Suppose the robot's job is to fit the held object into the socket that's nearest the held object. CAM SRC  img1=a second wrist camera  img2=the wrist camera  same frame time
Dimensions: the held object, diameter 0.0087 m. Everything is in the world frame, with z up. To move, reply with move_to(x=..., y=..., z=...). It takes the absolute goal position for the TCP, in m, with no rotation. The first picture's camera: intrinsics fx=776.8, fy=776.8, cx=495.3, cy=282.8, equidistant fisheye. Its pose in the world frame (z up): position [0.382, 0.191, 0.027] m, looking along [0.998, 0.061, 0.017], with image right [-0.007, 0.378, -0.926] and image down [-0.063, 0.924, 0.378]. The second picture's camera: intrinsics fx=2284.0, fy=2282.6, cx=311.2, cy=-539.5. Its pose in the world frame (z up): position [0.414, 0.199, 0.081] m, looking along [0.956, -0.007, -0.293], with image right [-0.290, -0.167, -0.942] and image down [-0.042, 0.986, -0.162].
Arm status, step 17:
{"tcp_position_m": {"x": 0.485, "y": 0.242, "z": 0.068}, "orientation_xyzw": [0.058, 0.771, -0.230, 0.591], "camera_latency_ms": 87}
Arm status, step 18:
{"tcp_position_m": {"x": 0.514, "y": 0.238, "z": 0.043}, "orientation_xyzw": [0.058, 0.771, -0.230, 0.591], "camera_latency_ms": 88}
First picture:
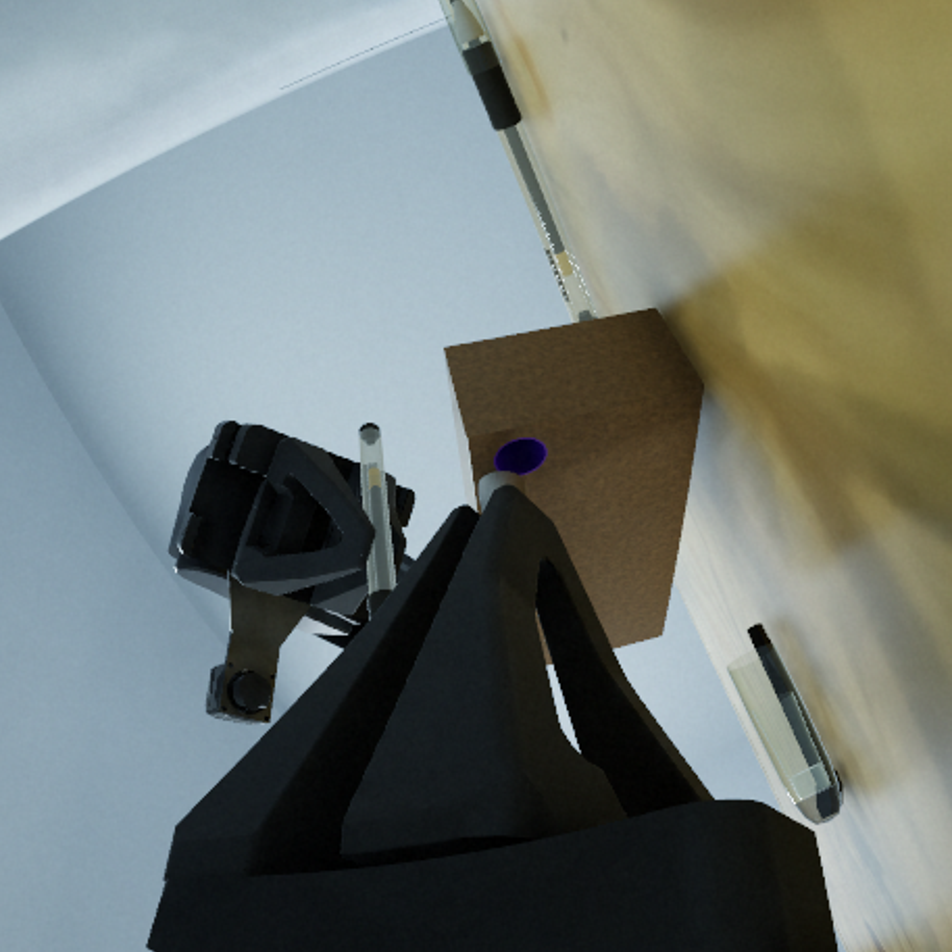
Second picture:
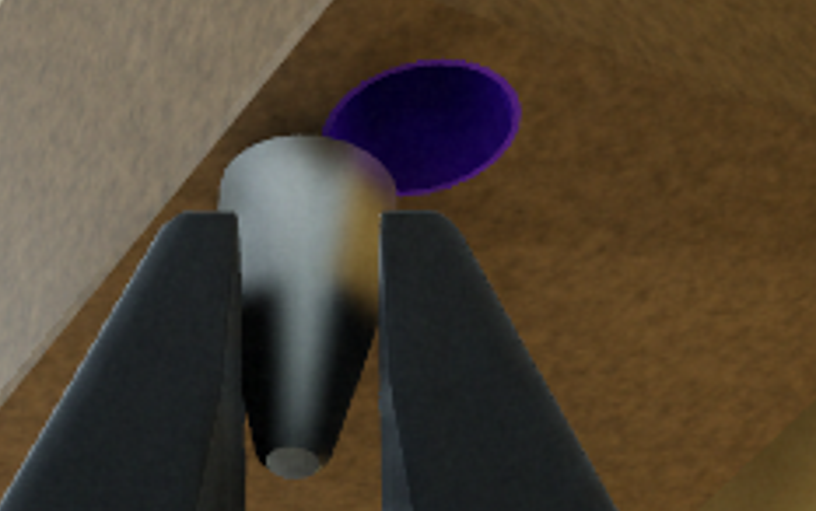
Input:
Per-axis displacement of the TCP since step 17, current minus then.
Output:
{"x": 0.029, "y": -0.004, "z": -0.025}

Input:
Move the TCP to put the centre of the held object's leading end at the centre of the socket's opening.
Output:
move_to(x=0.514, y=0.234, z=0.038)
